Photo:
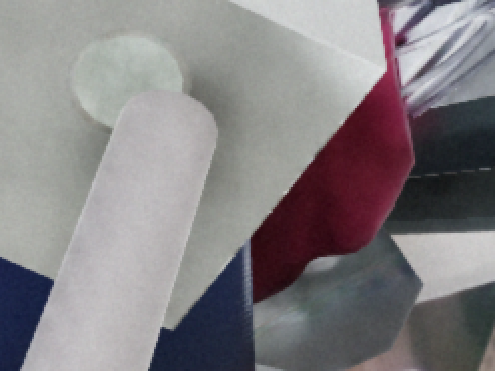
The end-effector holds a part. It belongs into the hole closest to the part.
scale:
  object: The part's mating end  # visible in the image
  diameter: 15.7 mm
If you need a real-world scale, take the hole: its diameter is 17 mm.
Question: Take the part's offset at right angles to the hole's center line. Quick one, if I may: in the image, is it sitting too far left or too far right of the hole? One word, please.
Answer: right
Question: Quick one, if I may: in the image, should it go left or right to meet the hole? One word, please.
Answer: left
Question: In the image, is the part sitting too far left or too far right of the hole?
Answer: Right
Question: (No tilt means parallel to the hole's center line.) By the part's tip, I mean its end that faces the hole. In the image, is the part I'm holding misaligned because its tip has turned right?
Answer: Yes
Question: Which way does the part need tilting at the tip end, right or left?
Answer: Left
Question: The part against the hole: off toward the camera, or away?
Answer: away
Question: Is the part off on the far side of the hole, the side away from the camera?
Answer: Yes
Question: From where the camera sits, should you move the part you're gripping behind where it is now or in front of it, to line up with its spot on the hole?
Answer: In front
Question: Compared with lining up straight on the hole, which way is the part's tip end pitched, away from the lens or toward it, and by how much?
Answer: Toward the lens, 9°
